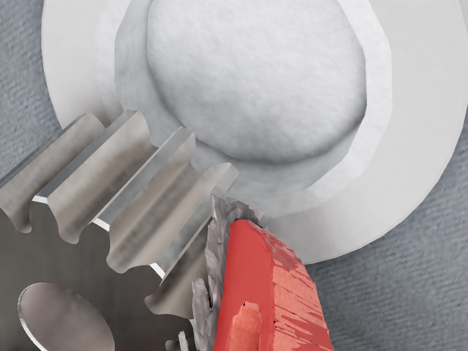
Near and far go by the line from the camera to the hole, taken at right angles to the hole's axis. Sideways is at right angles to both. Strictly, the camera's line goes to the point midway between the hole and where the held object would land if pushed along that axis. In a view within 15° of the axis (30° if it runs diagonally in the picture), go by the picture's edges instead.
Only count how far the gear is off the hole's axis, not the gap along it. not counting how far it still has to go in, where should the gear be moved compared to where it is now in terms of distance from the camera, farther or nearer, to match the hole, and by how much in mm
nearer, 17.7 mm
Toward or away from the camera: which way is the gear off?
Away from the camera
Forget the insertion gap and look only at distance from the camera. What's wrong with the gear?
Too far from the camera.
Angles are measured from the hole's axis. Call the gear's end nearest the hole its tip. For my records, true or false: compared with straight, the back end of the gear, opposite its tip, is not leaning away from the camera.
False
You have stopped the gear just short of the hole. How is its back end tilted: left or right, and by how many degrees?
Left, 1.5°
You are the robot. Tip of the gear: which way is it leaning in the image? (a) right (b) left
a
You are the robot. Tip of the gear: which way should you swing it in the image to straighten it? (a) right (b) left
b
